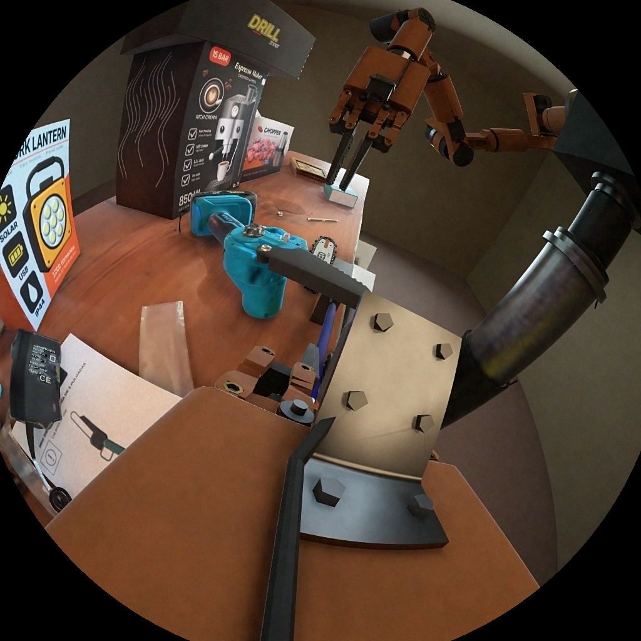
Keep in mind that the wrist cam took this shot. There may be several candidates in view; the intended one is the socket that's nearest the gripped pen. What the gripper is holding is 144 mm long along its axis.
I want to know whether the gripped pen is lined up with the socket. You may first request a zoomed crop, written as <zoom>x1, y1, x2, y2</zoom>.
<zoom>280, 260, 380, 360</zoom>
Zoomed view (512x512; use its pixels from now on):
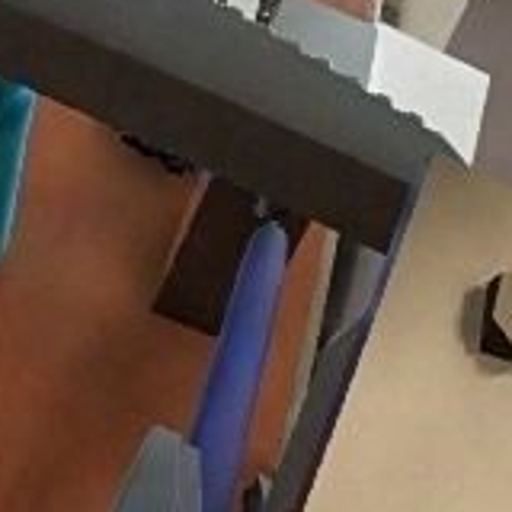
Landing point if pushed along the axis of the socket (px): (278, 202)
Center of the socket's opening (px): (271, 201)
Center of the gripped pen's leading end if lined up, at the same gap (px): (266, 221)
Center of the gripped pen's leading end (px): (273, 223)
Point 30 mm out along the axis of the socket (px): (248, 286)
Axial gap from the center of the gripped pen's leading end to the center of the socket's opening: 7.6 mm
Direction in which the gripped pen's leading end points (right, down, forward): [0.13, -0.50, 0.86]
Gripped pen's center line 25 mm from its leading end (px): (262, 277)

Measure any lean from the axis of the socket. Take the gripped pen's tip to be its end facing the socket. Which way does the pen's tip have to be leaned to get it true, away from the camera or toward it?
Toward

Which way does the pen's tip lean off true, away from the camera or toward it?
Away
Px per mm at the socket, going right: 4.5
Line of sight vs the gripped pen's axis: 26°
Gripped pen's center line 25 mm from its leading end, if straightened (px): (254, 296)

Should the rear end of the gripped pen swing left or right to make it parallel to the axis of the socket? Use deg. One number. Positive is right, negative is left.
-1

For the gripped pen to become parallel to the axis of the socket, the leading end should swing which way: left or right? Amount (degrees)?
1° right
